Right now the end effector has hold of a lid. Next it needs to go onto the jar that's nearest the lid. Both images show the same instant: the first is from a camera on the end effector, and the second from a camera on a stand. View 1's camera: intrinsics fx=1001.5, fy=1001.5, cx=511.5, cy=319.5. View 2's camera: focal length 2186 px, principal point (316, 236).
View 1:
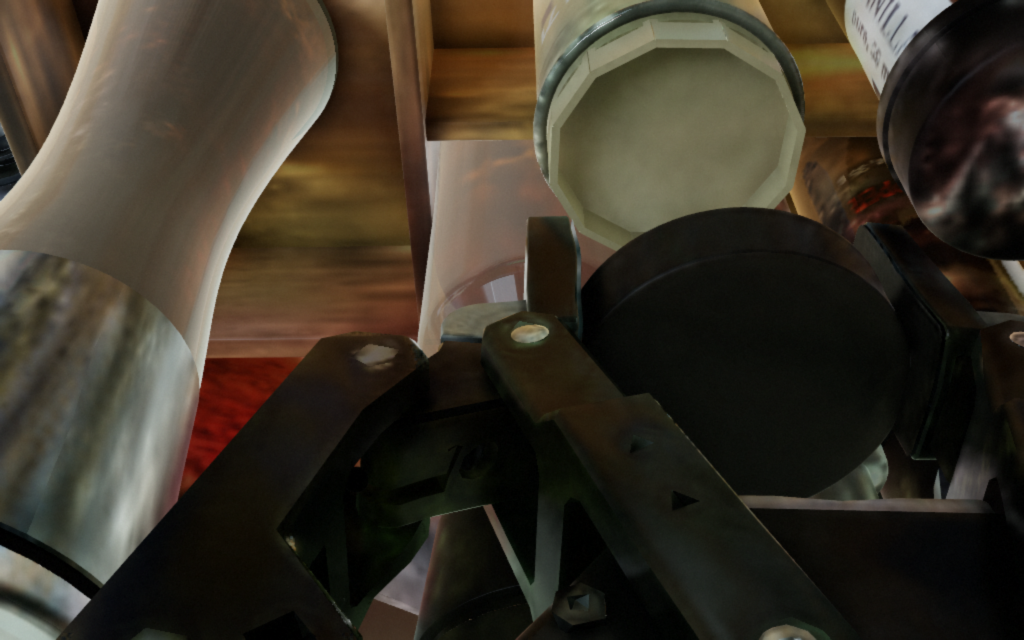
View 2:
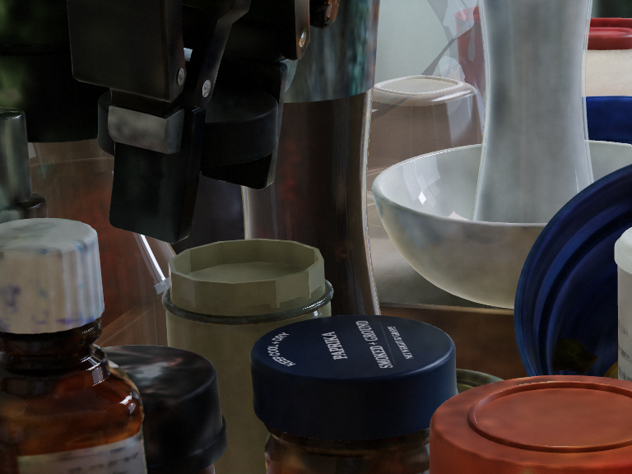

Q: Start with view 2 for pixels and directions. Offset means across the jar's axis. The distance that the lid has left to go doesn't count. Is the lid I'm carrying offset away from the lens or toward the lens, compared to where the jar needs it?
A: It's offset away from the lens.
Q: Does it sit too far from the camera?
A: Yes.
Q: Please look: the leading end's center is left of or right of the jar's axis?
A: Left
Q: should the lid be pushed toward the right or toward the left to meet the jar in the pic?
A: toward the right
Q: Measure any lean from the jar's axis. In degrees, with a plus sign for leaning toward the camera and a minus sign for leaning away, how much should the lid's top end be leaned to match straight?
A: -2.2°
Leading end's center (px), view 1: (722, 349)
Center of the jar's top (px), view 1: (675, 157)
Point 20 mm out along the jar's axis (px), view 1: (690, 222)
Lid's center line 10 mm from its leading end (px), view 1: (734, 390)
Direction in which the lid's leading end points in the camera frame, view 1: [0.00, -0.57, 0.82]
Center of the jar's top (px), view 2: (246, 260)
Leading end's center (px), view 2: (187, 142)
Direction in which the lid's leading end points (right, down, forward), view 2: [-0.03, 0.95, 0.31]
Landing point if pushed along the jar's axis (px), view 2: (194, 261)
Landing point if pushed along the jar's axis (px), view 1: (691, 224)
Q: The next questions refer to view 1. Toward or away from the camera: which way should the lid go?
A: Toward the camera
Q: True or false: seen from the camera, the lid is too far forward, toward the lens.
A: False
